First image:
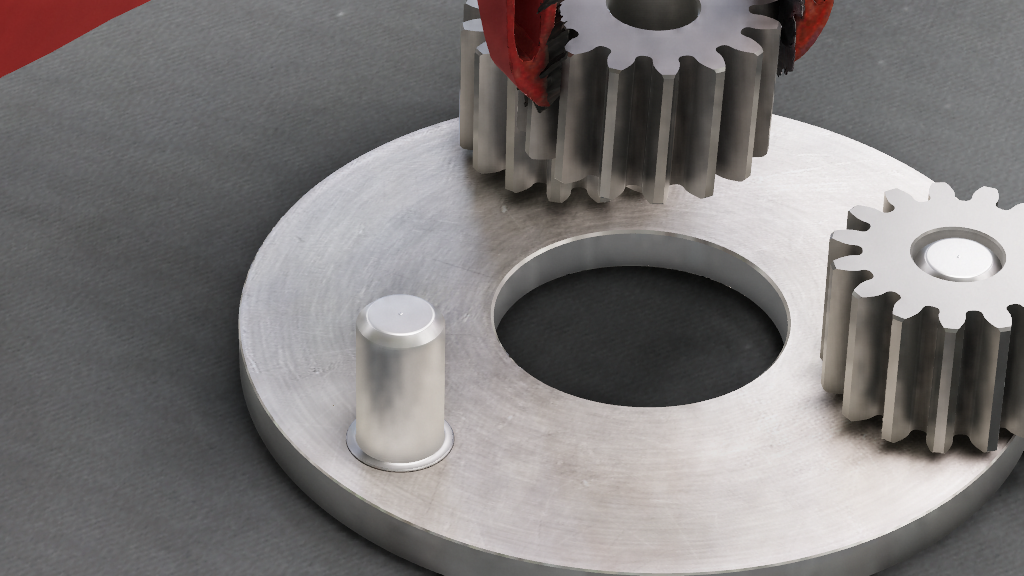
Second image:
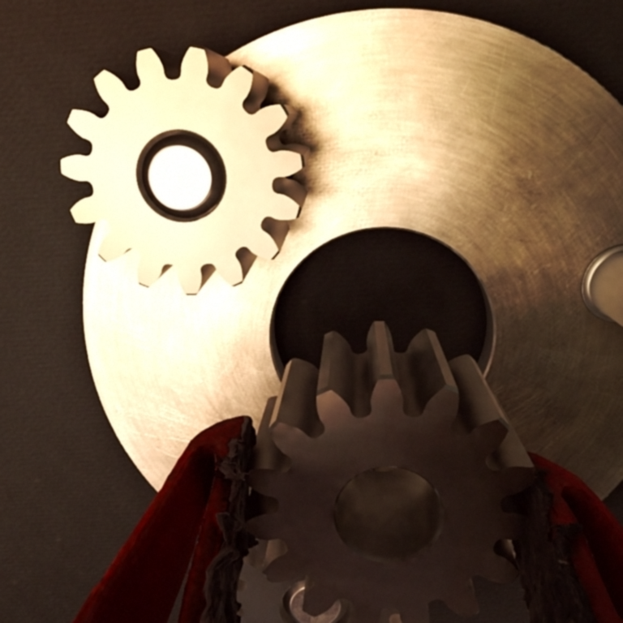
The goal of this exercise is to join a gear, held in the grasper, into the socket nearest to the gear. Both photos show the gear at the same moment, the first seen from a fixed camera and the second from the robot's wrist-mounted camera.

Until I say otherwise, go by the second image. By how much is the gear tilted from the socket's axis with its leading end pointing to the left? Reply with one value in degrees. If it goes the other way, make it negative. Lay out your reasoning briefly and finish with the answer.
Leading end at (380, 433)
20 mm back along its center line: (386, 494)
If it were straight, that would be at (389, 497)
The difference has a component of 2.3 px to the left
At about 6.7 px/mm, that's 2.3 / 6.7 = 0.3 mm
Its tail end leans asin(0.3 / 20) = 1° that way, so its leading end points to the right
So: -1
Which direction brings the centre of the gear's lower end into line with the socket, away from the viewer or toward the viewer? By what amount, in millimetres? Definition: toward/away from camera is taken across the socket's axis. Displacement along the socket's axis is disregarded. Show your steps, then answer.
The second image: leading end at (380, 433), socket at (381, 338)
The first image: leading end at (642, 132), socket at (641, 315)
Let g be the gap along the axis, d the offset away from the second image's camera, and s the offset to the right in the second image
s ≈ -3.1 mm
In the second image it looks 16.7 mm out along the axis: 0.34 g + 0.94 d + 0.03 s = 16.7
In the first image it looks 30.7 mm out along the axis: 0.81 g + 0.45 d - 0.38 s = 30.7
Solving: g = 33.2 mm, d = 5.9 mm
So: 5.9 mm toward
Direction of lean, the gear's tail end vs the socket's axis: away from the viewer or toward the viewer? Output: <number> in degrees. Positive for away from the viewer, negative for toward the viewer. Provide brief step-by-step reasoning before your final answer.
If it were straight, the gear would be seen about 28° from end-on
It's seen about 27° from end-on
Its tail end leans 28 - 27 = 1° toward the viewer, so its leading end points away from the viewer
So: -1
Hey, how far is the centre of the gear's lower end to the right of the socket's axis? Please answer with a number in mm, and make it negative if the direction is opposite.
-3.1
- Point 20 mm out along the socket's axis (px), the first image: (645, 220)
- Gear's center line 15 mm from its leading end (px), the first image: (649, 57)
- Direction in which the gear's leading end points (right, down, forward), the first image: [-0.05, 0.80, 0.59]
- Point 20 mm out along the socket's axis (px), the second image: (388, 373)
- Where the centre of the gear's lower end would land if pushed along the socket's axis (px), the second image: (371, 363)
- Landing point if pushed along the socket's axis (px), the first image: (635, 294)
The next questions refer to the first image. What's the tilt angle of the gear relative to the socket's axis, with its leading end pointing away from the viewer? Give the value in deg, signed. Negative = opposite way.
1
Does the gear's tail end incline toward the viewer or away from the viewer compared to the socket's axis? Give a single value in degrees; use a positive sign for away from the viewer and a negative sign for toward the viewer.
-1
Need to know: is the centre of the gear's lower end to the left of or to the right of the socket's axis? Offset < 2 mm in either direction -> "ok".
ok
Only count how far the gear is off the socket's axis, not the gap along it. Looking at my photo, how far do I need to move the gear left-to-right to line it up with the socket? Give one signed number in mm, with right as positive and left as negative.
+1.1 mm
